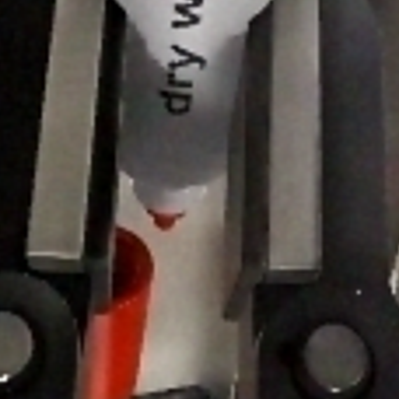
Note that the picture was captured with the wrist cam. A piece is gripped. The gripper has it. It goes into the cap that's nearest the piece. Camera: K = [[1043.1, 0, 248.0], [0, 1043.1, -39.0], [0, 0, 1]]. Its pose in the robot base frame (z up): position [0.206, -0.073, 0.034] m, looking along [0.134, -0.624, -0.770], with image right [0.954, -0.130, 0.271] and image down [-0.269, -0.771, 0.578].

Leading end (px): (163, 227)
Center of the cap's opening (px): (98, 264)
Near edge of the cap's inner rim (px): (96, 297)
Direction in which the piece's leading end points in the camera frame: [-0.11, 0.67, 0.73]
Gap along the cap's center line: 7 mm
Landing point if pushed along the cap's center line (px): (161, 260)
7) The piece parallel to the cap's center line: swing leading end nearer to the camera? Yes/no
Yes
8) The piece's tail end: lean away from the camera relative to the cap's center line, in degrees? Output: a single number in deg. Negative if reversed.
-12
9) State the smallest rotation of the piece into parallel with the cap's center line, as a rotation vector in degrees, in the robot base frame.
[-12, 3, -2]
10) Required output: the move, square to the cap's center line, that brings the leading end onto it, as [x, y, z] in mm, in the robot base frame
[-8.8, 2.1, -1.1]
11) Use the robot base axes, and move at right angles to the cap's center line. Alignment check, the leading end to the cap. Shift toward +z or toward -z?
-z
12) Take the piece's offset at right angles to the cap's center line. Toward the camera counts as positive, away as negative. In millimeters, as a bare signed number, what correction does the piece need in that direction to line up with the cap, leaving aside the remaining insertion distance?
1
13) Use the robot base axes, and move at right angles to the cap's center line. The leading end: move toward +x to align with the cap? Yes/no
No
